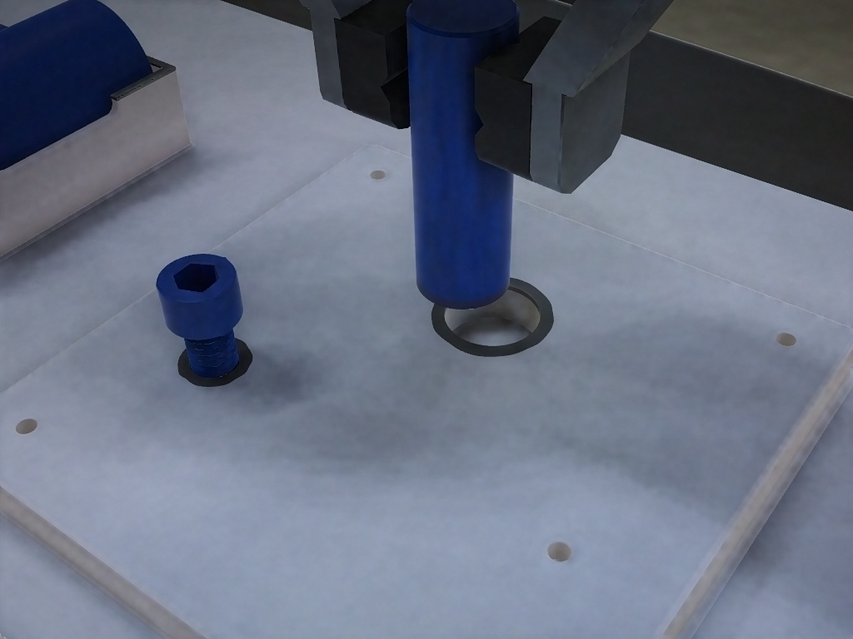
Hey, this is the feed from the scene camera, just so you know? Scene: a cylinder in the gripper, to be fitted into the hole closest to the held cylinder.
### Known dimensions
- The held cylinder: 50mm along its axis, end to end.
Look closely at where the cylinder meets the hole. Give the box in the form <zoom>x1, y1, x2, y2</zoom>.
<zoom>130, 0, 660, 530</zoom>
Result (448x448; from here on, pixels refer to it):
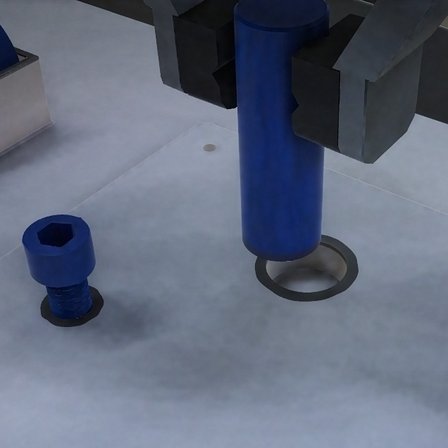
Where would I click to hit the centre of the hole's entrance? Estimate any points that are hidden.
[306, 265]
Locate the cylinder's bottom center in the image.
[281, 237]
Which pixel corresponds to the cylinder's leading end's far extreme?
[282, 213]
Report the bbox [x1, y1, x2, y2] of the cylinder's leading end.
[242, 213, 321, 263]
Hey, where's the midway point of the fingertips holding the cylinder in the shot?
[284, 115]
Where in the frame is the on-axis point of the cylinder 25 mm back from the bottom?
[281, 134]
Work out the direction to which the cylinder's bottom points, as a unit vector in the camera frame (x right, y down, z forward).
[0.02, 0.75, 0.66]
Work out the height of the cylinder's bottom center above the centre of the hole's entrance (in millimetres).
8.2
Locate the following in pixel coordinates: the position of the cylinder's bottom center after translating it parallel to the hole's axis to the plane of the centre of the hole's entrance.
[281, 268]
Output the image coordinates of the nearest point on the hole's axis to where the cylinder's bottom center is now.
[306, 234]
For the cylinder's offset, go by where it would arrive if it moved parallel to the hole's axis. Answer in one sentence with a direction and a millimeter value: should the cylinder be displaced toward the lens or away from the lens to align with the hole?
It should be displaced 1.1 mm away from the lens.
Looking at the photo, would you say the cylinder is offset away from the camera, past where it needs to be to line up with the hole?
No
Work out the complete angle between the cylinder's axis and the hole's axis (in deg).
0.7
